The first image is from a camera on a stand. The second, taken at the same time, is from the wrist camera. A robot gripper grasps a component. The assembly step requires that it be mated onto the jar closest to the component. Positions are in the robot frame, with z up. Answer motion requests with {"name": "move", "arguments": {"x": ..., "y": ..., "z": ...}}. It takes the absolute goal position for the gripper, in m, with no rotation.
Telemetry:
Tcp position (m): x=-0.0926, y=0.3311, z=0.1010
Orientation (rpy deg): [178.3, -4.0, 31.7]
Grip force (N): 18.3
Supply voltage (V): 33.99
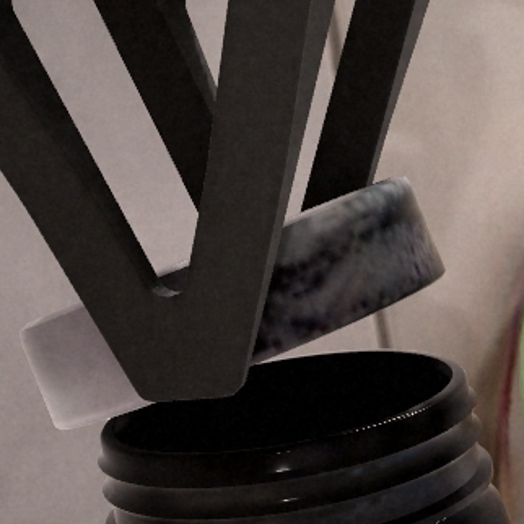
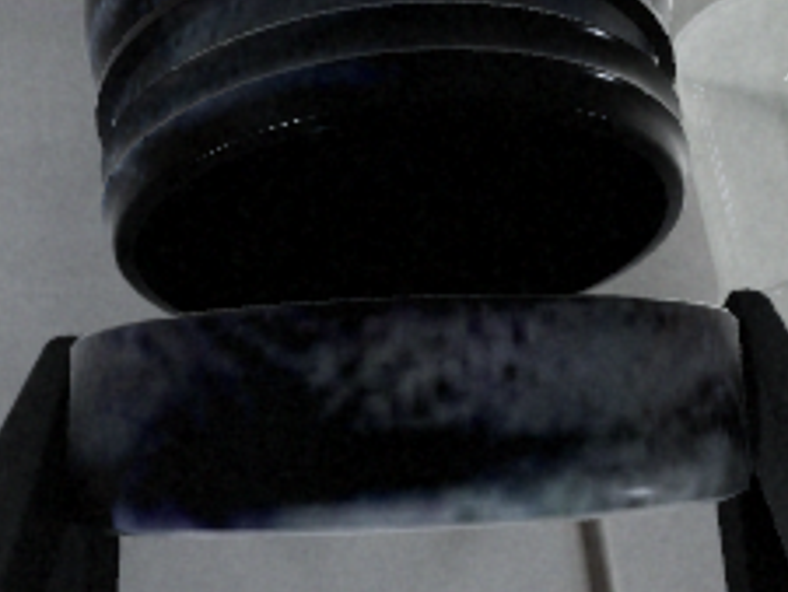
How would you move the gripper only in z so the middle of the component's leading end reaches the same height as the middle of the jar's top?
{"name": "move", "arguments": {"x": -0.0926, "y": 0.3311, "z": 0.0930}}

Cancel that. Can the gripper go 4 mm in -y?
{"name": "move", "arguments": {"x": -0.0926, "y": 0.3271, "z": 0.1010}}
